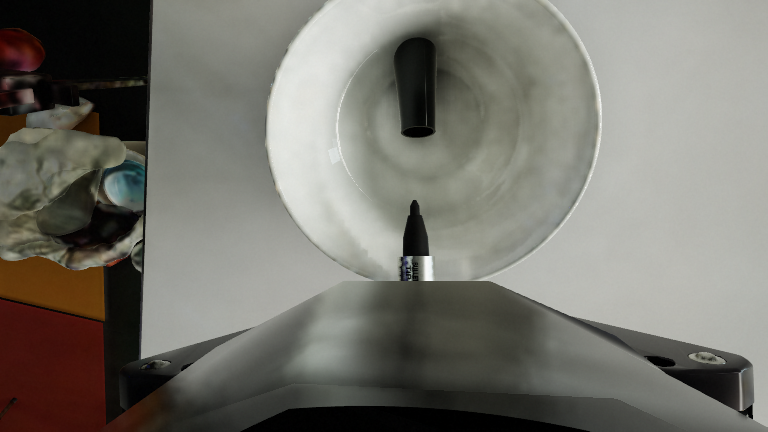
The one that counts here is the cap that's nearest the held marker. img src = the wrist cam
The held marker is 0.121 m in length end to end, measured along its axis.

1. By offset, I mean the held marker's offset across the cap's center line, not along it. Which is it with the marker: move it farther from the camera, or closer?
Move it farther from the camera, 6.4 mm.
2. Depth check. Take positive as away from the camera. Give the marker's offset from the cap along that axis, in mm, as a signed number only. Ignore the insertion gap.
-6.4
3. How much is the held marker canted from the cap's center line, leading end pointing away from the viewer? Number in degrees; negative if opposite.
0
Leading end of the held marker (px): x=414, y=199
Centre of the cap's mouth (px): x=418, y=132
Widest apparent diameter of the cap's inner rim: 30 px
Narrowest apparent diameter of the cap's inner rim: 10 px
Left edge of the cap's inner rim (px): x=402, y=132
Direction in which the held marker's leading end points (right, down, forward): [-0.02, -0.99, 0.14]
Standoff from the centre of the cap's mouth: 31.6 mm
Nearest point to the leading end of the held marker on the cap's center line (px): x=420, y=202
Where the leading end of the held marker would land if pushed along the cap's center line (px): x=412, y=127
